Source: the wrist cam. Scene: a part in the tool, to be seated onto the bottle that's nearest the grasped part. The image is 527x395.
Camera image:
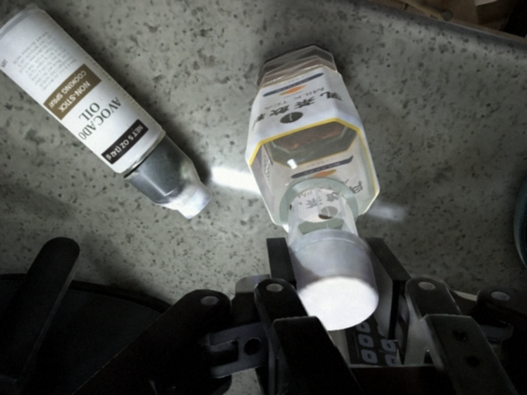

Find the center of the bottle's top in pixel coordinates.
[323, 240]

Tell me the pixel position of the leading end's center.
[325, 257]

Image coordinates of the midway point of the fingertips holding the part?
[322, 260]

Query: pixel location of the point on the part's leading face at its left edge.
[283, 263]

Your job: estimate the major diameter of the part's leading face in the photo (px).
85 px

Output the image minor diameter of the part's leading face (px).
54 px

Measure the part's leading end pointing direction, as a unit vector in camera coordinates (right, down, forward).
[-0.03, -0.67, 0.74]

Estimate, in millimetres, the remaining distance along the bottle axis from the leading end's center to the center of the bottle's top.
6 mm

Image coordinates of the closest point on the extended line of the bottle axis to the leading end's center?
[324, 250]

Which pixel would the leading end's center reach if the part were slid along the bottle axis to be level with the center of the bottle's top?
[324, 247]

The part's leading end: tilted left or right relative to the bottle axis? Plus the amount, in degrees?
left, 1°

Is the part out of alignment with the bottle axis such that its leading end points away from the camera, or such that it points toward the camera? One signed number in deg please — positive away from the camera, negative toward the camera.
-12

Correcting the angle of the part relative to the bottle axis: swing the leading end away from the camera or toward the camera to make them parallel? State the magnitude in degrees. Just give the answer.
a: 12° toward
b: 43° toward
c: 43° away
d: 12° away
d

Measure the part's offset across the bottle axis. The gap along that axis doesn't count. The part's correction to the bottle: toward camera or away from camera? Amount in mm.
Toward camera, 3 mm.

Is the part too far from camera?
Yes
